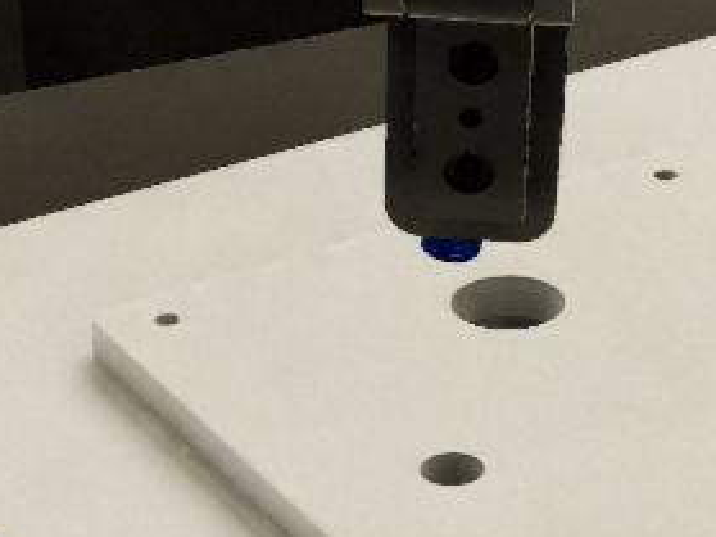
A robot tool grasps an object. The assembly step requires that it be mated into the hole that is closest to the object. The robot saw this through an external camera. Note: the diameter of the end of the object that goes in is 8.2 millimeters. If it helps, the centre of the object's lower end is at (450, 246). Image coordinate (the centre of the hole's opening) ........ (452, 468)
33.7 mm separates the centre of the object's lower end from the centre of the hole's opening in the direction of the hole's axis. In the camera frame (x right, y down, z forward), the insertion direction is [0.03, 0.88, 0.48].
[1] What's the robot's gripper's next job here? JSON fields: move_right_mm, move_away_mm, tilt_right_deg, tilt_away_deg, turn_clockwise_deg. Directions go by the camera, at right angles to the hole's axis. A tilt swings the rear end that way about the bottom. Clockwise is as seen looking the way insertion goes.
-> {"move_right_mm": -0.5, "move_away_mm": -0.9, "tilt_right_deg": -10, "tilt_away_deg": 7, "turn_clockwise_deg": 0}
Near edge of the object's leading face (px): (450, 264)
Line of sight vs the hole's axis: 59°
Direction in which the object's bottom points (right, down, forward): [-0.14, 0.80, 0.58]
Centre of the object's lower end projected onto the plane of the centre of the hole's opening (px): (455, 465)
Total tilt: 12°
